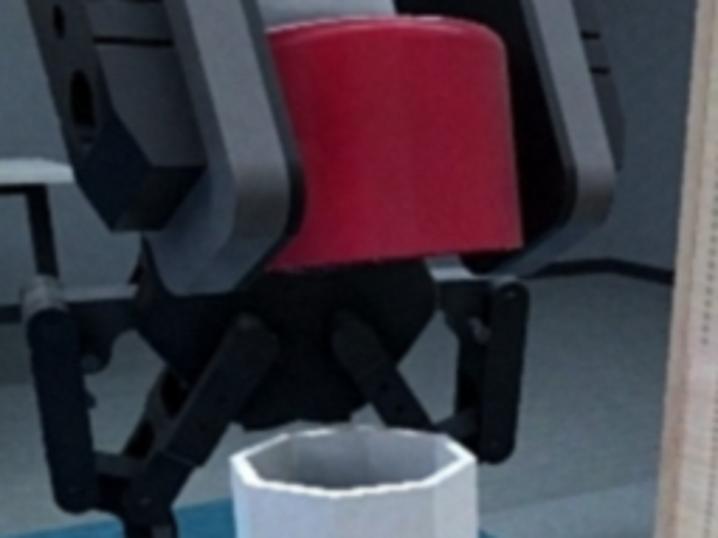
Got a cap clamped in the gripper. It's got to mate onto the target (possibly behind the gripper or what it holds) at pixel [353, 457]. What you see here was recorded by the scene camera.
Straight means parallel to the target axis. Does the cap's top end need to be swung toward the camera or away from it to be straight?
The top end needs to be swung toward the camera.

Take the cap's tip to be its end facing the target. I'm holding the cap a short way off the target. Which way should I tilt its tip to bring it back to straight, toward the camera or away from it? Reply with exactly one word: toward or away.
away

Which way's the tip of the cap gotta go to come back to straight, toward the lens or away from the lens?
Away

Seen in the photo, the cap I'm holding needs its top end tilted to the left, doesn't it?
No

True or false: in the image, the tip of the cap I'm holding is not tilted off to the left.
True

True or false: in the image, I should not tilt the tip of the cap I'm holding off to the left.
False

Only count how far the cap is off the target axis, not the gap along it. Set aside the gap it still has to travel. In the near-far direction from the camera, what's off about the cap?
It's too far from the camera.

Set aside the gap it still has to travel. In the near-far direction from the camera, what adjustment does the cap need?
Move it nearer the camera.

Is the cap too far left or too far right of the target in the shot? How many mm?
Right, 3.8 mm
